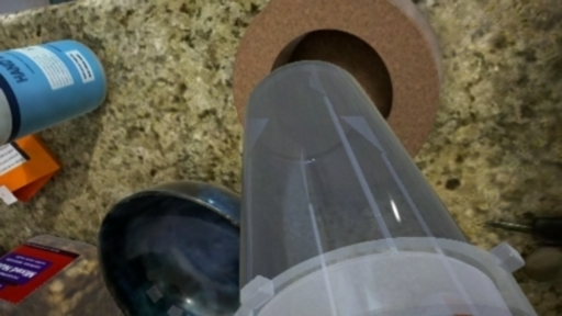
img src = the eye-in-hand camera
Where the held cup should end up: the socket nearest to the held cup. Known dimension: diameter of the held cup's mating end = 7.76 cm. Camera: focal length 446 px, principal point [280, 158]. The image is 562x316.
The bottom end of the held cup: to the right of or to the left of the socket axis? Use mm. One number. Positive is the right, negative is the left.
-7.2
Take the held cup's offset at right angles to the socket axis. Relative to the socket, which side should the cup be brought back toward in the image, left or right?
Right
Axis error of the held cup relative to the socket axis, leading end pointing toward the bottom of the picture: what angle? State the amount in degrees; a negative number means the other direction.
-16
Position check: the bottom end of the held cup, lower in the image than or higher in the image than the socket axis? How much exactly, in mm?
lower, 5.9 mm
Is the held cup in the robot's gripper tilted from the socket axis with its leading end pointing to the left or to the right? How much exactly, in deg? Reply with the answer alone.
left, 27 deg
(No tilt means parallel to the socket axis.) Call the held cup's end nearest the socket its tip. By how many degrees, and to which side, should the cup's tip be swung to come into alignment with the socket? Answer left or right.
27 degrees, right
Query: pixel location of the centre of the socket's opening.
[327, 95]
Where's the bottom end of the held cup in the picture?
[304, 114]
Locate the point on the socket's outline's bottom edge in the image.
[324, 154]
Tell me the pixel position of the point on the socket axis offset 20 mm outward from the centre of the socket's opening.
[318, 103]
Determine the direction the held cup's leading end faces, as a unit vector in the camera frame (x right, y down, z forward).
[-0.13, -0.63, 0.77]
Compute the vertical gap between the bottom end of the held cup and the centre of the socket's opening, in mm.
25.1 mm
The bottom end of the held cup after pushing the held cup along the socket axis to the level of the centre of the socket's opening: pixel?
[316, 103]
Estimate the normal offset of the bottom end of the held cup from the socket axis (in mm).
9.3 mm
